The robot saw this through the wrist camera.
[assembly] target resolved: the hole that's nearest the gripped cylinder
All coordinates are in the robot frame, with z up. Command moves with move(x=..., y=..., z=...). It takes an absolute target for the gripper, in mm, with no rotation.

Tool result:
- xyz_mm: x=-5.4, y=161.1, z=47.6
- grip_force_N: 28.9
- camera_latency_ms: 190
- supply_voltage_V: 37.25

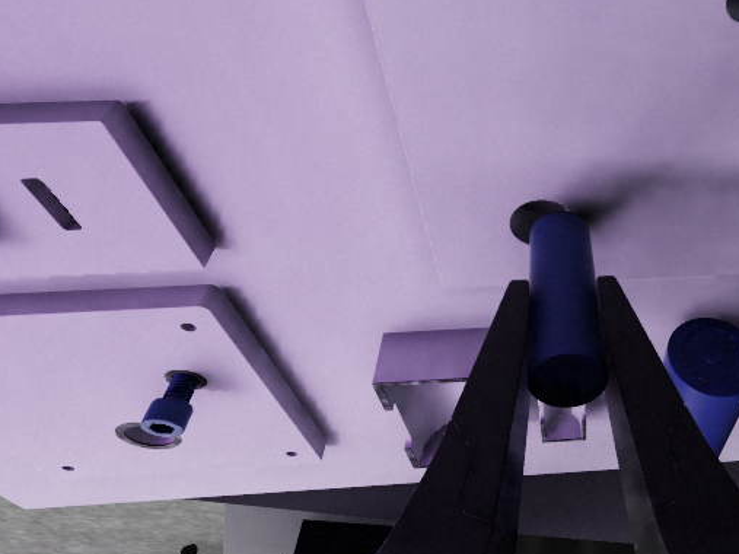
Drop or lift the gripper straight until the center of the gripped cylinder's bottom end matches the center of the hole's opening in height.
move(x=-5.4, y=161.1, z=43.1)
